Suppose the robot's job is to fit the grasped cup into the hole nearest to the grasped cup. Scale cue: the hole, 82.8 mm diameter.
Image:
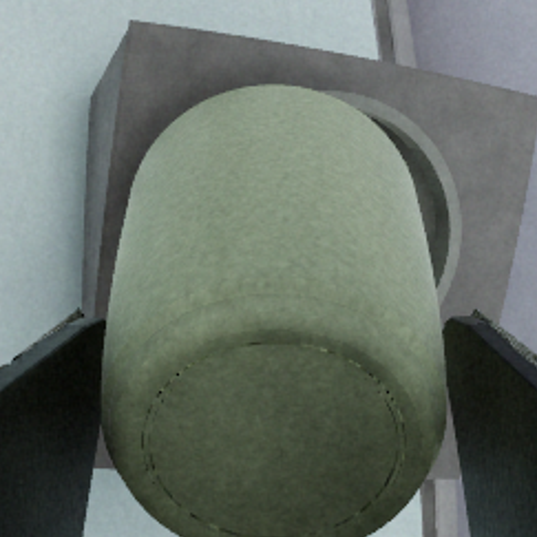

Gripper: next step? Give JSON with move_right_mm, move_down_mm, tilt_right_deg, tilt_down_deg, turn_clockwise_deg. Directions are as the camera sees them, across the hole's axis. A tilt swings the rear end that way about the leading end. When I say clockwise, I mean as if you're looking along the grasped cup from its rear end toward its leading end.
{"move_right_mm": 19.1, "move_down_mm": 6.8, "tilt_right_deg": 12, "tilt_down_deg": -11, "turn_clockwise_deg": 0}
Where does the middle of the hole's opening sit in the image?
[326, 242]
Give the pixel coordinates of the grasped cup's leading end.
[273, 229]
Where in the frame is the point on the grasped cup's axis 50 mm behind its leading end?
[273, 316]
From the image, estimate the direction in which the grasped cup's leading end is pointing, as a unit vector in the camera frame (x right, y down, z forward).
[0.02, -0.42, 0.91]
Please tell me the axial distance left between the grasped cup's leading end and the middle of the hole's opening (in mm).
11.9 mm
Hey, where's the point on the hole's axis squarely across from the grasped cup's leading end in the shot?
[338, 250]
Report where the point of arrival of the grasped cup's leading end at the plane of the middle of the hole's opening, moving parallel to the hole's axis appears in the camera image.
[264, 222]
